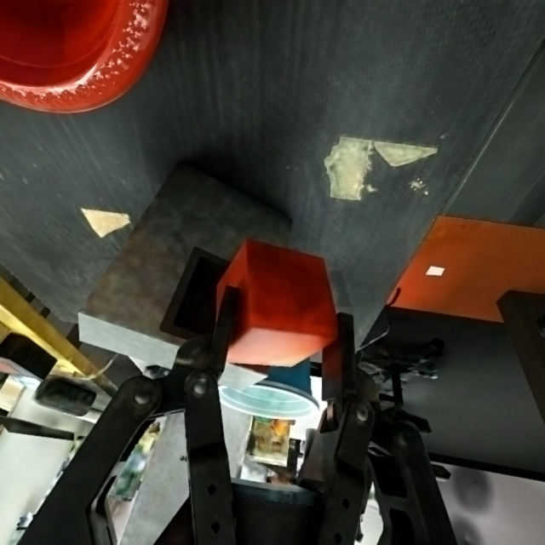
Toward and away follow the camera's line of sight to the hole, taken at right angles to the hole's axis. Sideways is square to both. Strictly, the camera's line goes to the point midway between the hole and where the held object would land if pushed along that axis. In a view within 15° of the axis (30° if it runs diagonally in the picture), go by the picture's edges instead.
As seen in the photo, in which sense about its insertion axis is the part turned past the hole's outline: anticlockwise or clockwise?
anticlockwise

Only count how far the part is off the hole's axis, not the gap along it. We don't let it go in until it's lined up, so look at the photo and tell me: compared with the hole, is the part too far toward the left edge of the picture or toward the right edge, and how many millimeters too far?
Toward the right edge, 21.2 mm

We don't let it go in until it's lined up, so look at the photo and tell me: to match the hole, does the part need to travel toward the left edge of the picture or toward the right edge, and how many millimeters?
Toward the left edge, 21.2 mm

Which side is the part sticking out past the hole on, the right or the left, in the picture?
right

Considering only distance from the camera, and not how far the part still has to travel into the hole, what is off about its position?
It is too close to the camera

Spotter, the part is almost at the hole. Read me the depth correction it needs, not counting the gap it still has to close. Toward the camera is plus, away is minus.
-2.9 mm

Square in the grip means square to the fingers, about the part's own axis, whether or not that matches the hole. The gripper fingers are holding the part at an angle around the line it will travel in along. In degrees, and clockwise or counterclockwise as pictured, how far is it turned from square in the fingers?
11 degrees, counterclockwise

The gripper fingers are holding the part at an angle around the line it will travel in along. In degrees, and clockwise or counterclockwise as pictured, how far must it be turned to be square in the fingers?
11 degrees, clockwise
